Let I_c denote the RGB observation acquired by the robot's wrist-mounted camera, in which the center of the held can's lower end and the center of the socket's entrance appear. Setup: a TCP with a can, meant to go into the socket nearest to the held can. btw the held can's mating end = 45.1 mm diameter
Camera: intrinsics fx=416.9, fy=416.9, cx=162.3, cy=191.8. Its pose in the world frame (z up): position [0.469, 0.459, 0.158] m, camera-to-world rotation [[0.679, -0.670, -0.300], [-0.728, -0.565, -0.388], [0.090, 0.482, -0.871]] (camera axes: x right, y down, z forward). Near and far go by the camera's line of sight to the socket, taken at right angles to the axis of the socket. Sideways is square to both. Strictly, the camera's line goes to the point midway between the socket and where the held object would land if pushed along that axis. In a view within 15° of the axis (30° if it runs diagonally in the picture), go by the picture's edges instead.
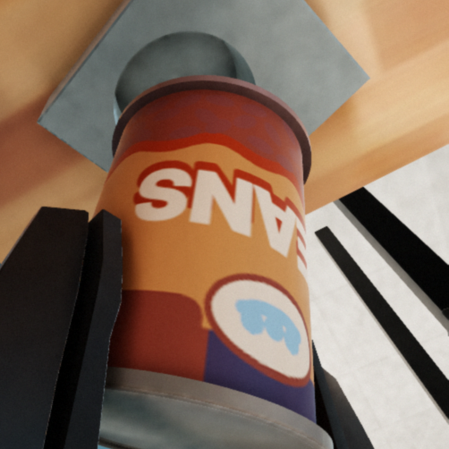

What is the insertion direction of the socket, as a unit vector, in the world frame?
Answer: [0.00, 0.00, -1.00]
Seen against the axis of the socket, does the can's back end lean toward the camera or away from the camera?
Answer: away
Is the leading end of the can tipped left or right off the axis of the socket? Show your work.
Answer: Leading end at [208, 159]
50 mm back along its center line: [174, 382]
If it were straight, that would be at [280, 320]
The difference has a component of 131.8 px left
At about 6.95 px/mm, that's 131.8 / 6.95 = 19.0 mm
Its back end leans asin(19.0 / 50) = 22° that way, so its leading end points right
Final answer: right
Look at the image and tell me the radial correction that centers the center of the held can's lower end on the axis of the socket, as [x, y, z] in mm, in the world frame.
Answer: [0.0, -0.5, 0.0]
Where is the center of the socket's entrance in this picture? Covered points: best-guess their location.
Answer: [186, 107]
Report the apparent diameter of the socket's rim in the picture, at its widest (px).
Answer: 146 px
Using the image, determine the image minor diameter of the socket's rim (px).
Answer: 138 px
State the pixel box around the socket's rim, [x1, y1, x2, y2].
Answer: [113, 31, 256, 172]
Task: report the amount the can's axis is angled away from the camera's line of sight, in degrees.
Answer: 45 deg
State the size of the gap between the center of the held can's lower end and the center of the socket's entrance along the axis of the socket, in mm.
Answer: 40.2 mm
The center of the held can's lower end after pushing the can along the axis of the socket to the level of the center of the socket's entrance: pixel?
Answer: [184, 106]
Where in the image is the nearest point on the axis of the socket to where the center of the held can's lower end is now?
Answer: [210, 160]
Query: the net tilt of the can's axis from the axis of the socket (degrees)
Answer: 26 deg
